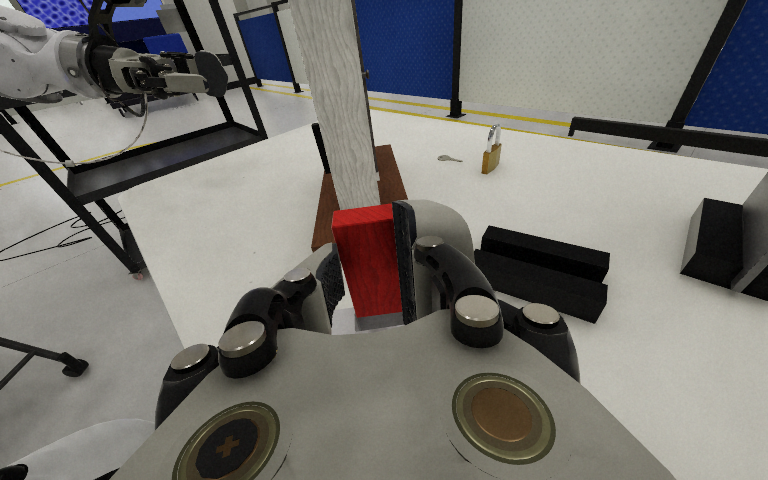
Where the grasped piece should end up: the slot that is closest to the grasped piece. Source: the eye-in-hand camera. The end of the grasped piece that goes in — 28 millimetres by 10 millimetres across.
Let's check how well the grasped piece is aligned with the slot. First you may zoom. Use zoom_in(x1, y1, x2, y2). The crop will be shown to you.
zoom_in(330, 190, 530, 390)
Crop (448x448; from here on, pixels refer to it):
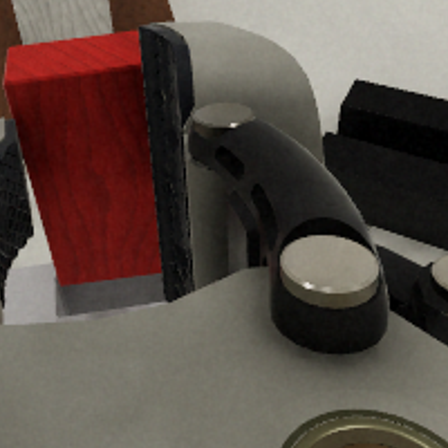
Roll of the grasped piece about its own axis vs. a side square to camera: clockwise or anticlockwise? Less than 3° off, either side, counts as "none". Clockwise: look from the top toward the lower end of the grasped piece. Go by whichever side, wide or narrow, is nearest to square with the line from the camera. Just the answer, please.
Clockwise
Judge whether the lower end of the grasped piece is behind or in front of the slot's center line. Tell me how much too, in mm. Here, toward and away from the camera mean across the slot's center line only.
In front, 2.7 mm
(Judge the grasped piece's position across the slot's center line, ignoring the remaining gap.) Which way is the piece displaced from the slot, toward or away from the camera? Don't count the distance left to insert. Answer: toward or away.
toward
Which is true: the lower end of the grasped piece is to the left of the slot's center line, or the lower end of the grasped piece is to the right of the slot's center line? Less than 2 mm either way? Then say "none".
none
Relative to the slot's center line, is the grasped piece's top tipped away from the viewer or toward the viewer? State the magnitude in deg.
Away, 1°
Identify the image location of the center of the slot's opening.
(113, 286)
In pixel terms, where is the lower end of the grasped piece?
(112, 273)
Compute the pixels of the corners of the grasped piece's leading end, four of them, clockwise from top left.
(59, 272), (163, 258), (166, 274), (59, 288)
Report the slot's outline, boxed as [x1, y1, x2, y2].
[54, 257, 175, 318]
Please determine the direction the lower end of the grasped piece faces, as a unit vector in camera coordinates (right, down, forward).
[0.11, 0.80, 0.60]
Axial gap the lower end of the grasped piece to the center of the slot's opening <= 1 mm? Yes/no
No
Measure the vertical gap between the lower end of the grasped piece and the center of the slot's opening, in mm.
9.3 mm
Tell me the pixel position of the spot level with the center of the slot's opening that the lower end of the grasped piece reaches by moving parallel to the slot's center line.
(116, 294)
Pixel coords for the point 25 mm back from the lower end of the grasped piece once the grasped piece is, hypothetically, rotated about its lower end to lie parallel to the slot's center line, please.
(99, 208)
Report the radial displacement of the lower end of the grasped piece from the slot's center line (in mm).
2.8 mm
